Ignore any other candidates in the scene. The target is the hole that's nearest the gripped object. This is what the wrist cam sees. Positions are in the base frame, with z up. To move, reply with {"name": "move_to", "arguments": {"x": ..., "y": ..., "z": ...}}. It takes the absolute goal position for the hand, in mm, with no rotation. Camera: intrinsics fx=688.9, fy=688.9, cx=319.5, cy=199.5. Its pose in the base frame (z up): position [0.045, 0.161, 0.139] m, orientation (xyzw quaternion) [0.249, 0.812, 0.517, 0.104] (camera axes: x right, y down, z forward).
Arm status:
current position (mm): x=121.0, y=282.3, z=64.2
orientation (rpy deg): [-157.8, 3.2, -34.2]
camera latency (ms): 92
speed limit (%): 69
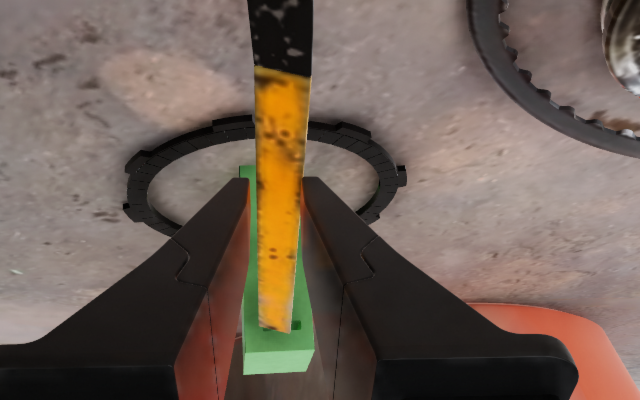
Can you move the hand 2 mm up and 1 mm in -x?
{"name": "move_to", "arguments": {"x": 120.0, "y": 282.3, "z": 66.2}}
